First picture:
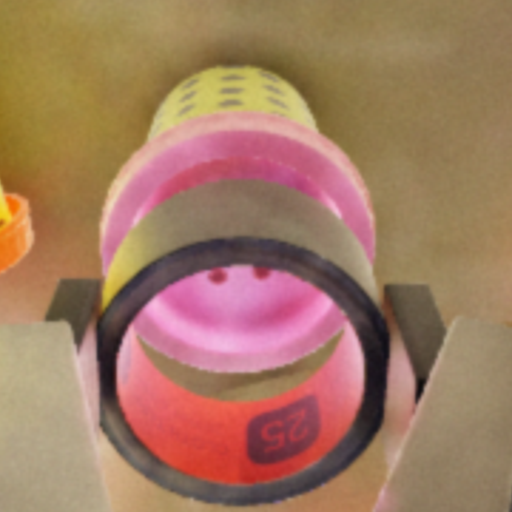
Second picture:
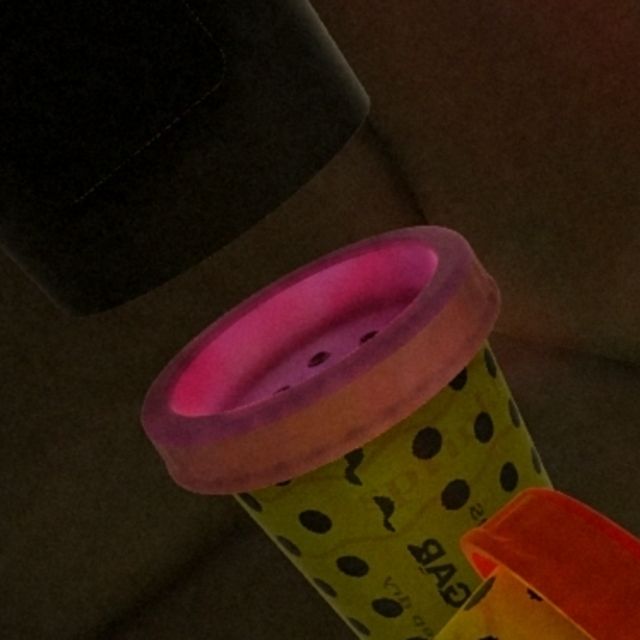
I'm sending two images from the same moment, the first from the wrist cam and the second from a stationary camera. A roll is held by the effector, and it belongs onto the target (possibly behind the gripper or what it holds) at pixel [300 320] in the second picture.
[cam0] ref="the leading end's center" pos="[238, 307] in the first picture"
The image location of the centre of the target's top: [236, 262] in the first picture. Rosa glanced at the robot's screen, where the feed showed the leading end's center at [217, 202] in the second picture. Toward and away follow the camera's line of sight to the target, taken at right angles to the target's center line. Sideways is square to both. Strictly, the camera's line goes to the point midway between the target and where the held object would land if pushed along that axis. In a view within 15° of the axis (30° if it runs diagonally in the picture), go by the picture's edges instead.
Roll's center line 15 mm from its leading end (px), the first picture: [238, 347]
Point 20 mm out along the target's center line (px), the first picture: [239, 318]
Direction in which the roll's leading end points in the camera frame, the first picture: [0.08, -0.46, 0.88]
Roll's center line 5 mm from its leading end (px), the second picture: [189, 166]
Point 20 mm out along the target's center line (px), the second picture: [211, 182]
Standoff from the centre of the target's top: 18 mm
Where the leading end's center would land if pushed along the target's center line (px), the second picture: [295, 323]
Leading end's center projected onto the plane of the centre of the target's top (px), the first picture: [236, 258]
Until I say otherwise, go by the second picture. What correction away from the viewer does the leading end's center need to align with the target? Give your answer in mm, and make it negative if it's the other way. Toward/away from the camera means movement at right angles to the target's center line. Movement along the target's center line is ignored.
0
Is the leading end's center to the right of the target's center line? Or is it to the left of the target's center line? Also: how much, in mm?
1 mm left
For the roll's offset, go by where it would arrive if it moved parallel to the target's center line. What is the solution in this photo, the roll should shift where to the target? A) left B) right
B
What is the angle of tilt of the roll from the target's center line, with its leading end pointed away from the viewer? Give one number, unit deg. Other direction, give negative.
+1
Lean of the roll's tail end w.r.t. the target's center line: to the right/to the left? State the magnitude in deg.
5° left
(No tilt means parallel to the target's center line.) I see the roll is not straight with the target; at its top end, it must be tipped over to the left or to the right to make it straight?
It must be tipped to the right.
